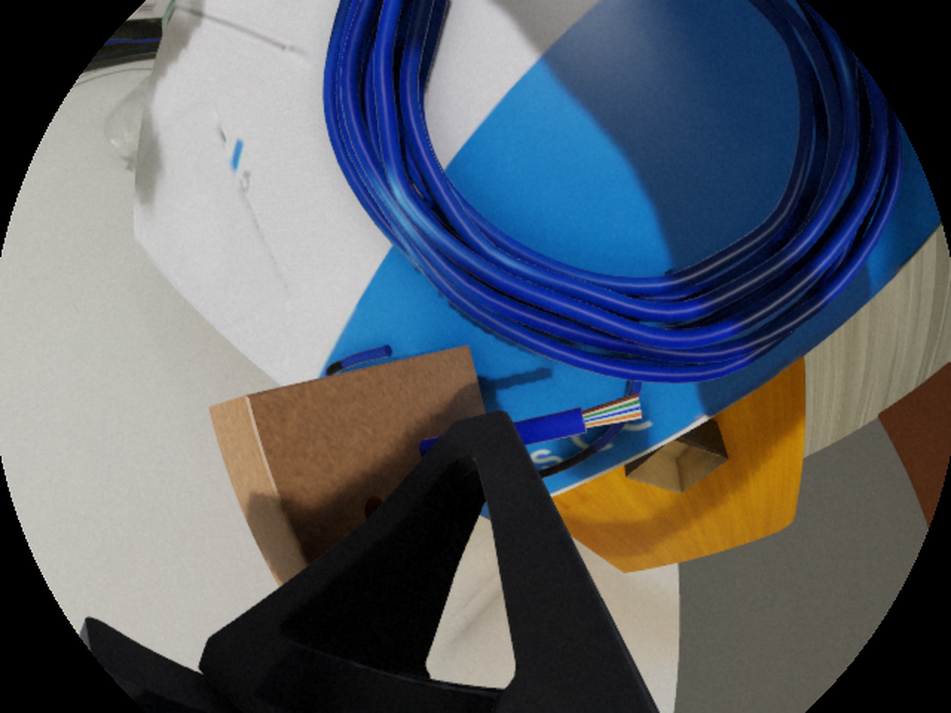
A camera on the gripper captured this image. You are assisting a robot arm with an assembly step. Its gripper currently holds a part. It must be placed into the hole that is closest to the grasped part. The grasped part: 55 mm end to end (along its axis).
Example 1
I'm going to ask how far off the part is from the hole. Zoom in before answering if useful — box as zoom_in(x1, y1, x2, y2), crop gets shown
zoom_in(300, 350, 510, 560)
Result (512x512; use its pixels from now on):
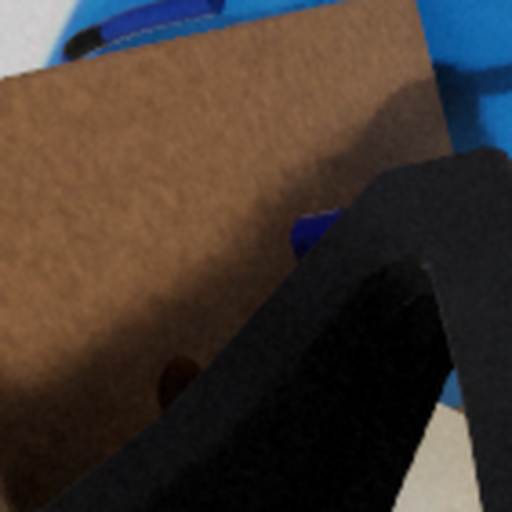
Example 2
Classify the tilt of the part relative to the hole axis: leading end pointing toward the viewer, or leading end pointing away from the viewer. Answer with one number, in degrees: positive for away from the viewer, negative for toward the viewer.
-2
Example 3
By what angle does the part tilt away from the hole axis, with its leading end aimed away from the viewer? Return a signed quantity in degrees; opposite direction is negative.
-2
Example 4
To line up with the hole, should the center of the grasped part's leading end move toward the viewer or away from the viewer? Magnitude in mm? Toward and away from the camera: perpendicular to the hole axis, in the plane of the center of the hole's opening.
5.2 mm toward
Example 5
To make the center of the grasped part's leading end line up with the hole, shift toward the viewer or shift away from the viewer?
Toward
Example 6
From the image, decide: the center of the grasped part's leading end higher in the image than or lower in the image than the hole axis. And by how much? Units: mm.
16.9 mm higher
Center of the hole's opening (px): x=182, y=390
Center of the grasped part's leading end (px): x=307, y=243
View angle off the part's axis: 57°
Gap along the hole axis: 14.2 mm
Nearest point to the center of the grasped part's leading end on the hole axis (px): x=281, y=399
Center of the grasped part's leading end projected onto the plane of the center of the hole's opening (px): x=211, y=248
